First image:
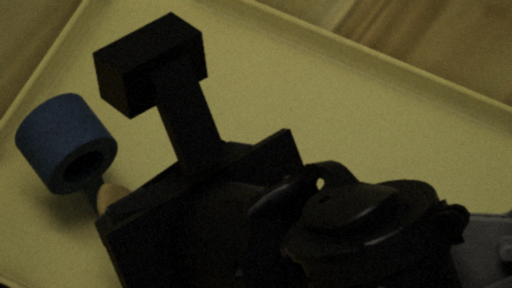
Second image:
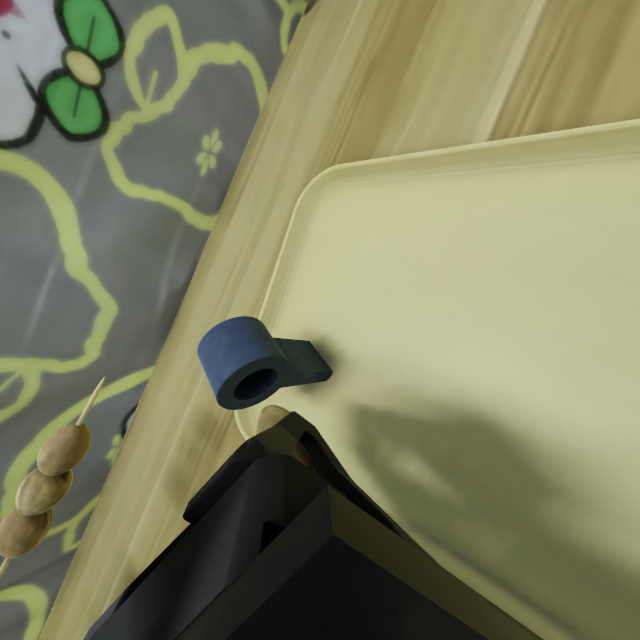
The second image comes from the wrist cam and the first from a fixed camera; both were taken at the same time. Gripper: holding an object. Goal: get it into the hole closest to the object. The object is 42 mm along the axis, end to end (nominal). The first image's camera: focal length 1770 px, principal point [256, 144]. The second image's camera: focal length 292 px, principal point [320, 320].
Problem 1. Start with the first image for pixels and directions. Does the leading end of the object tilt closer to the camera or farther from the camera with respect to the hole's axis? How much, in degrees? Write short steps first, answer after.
Leading end at [104, 184]
10 mm back along its center line: [114, 199]
If it were straight, that would be at [115, 198]
The difference has a component of 0.2 px farther from the camera
At about 0.89 px/mm, that's 0.2 / 0.89 = 0.2 mm
Its back end leans asin(0.2 / 10) = 1° that way, so its leading end points closer to the camera
So: 1° closer

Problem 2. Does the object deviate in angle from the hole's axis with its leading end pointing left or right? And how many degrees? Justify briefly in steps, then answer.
Leading end at [104, 184]
10 mm back along its center line: [114, 199]
If it were straight, that would be at [115, 198]
The difference has a component of 1.6 px left
At about 2.04 px/mm, that's 1.6 / 2.04 = 0.8 mm
Its back end leans asin(0.8 / 10) = 5° that way, so its leading end points right
So: 5° right

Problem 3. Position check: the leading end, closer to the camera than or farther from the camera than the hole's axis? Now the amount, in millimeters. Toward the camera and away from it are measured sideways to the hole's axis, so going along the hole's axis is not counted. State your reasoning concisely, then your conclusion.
The first image: leading end at [104, 184], hole at [83, 166]
The second image: leading end at [266, 407], hole at [255, 384]
Let g be the gap along the axis, d the offset away from the first image's camera, and s the offset to the right in the first image
s ≈ 3.0 mm
In the first image it looks 13.2 mm out along the axis: 0.89 g + 0.46 d = 13.2
In the second image it looks -0.9 mm across the axis (right is positive): 0.8 d + 0.6 s = -0.9
Solving: g = 16.6 mm, d = -3.4 mm
So: 3.4 mm closer

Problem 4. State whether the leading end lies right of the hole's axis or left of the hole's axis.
right
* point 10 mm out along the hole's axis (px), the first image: [94, 181]
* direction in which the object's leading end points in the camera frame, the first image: [-0.52, -0.76, 0.40]
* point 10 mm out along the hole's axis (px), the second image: [264, 399]
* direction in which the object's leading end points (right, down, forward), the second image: [-0.51, -0.69, 0.51]
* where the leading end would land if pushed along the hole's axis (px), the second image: [252, 381]
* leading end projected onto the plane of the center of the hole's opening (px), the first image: [86, 160]
